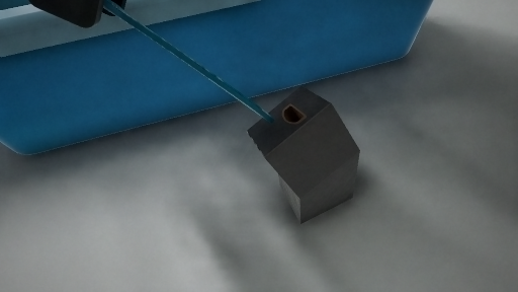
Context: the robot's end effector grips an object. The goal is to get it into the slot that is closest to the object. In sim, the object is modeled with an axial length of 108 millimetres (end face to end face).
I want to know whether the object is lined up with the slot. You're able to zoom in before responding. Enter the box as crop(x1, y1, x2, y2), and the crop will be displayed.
crop(200, 30, 350, 180)
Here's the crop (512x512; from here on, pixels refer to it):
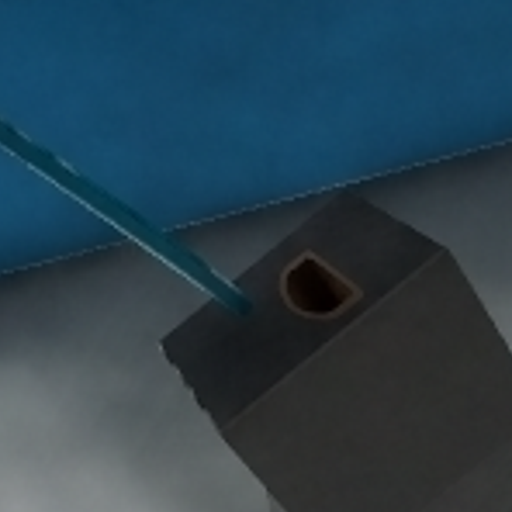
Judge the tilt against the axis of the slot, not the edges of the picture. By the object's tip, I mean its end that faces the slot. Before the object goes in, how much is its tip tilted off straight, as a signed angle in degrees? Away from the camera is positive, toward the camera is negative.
-8°
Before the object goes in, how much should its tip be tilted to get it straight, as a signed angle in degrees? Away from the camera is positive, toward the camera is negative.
+8°
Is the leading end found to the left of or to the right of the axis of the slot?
Left
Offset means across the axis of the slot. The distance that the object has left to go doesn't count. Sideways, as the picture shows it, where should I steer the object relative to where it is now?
Further right
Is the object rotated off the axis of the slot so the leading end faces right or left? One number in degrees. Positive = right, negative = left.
19
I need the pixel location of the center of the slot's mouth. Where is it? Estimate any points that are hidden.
(312, 288)
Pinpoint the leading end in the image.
(248, 308)
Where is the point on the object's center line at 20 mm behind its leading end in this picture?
(125, 229)
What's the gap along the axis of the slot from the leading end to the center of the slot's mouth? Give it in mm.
3 mm
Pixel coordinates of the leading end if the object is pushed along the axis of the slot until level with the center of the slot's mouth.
(258, 321)
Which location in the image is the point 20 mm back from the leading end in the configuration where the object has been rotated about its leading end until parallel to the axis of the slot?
(162, 197)
